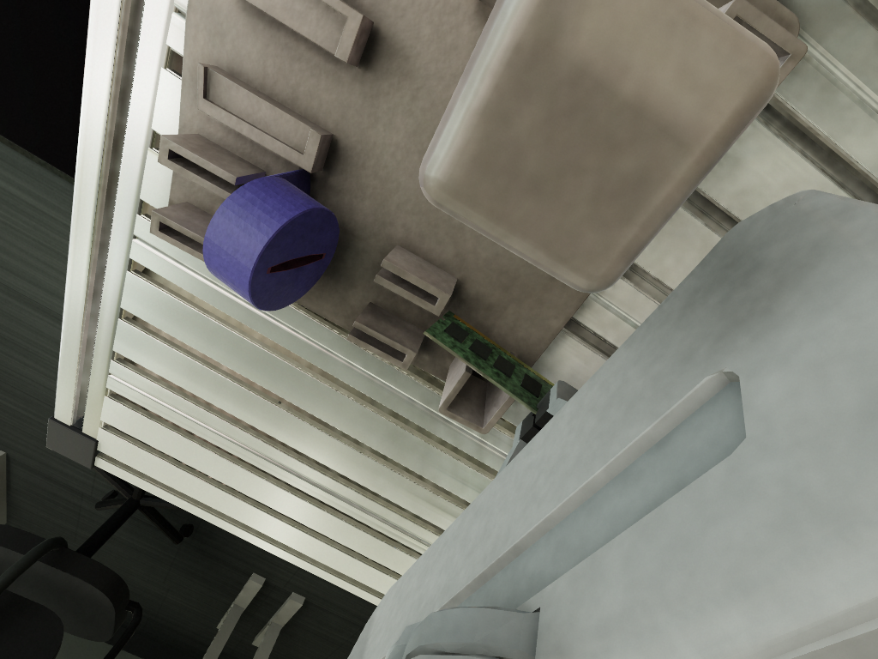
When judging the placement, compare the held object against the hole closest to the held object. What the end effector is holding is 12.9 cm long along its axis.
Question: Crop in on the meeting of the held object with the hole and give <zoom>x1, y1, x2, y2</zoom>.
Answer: <zoom>110, 20, 560, 470</zoom>
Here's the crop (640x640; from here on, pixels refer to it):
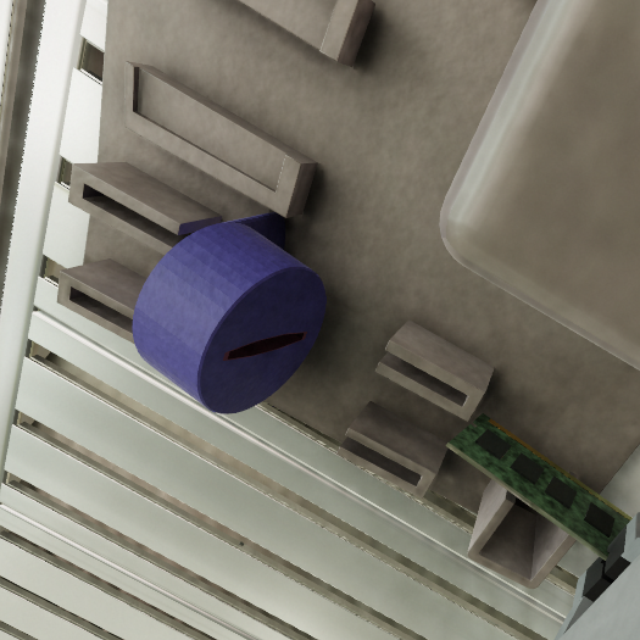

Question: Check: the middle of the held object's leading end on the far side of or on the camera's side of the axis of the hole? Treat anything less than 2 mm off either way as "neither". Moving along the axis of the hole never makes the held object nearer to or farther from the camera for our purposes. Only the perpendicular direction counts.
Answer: far side

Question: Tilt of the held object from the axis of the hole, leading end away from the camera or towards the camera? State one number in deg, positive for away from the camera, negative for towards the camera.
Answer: -0.4
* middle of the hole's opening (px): [269, 344]
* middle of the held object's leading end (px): [465, 427]
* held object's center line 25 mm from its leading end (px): [528, 472]
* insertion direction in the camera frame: [-0.81, -0.57, 0.12]
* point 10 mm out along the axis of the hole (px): [294, 362]
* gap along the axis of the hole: 62 mm
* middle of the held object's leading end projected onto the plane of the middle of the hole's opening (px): [318, 324]
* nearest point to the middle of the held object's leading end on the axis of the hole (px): [430, 461]
